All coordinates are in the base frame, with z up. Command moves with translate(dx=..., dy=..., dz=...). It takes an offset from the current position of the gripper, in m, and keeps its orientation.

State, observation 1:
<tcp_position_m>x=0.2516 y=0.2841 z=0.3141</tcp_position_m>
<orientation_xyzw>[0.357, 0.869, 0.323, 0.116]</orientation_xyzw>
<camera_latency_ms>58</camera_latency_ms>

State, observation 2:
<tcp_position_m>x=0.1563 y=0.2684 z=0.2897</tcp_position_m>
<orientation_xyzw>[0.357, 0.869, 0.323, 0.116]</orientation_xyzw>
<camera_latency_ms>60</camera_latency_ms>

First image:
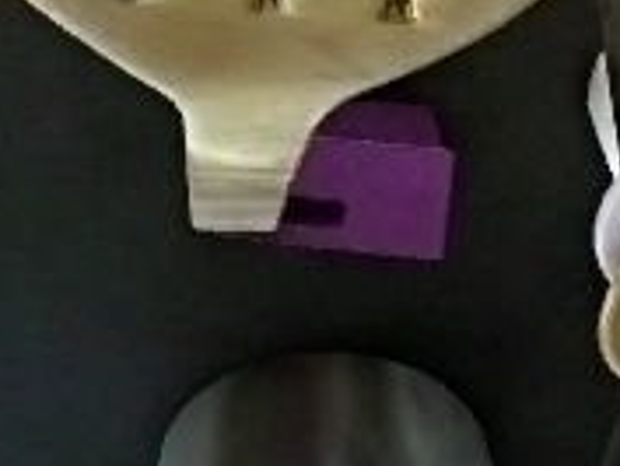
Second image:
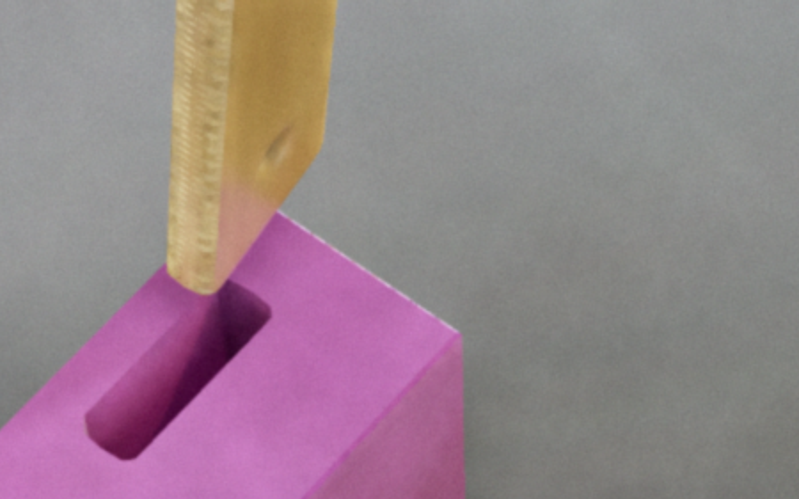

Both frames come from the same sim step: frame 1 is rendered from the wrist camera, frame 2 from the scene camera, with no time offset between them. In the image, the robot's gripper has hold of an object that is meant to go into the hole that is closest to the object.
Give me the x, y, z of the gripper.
x=0.1563 y=0.2684 z=0.2897

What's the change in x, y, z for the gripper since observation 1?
x=-0.0953 y=-0.0157 z=-0.0244
